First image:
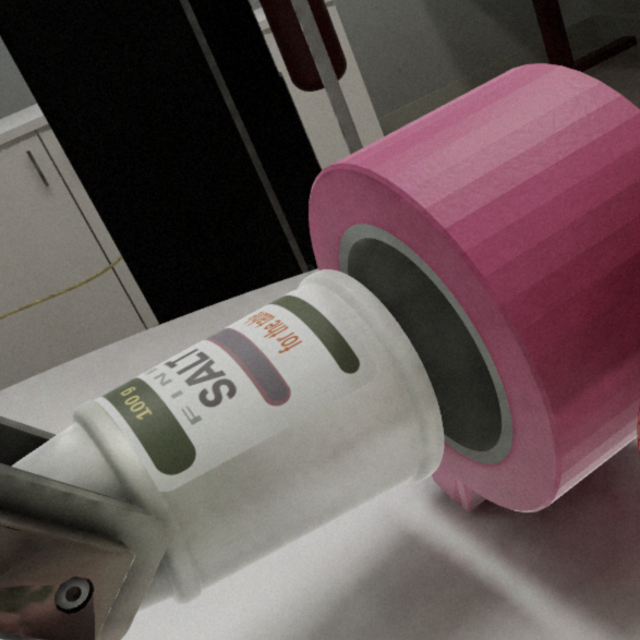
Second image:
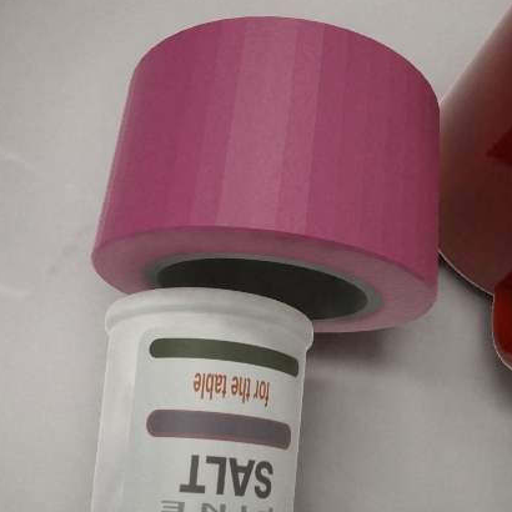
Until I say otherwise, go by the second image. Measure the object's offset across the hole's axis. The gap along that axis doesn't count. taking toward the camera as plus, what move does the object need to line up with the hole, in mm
+4 mm
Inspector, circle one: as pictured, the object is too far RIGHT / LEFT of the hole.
Left
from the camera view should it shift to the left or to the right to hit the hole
to the right
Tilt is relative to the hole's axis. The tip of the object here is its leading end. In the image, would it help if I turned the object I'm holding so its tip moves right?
Yes
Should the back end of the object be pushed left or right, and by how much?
Left, 3°
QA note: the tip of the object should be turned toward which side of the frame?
Right
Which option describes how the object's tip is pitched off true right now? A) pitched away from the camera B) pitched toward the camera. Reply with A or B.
A
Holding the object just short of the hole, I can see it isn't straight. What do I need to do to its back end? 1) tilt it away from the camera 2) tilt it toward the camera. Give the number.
1
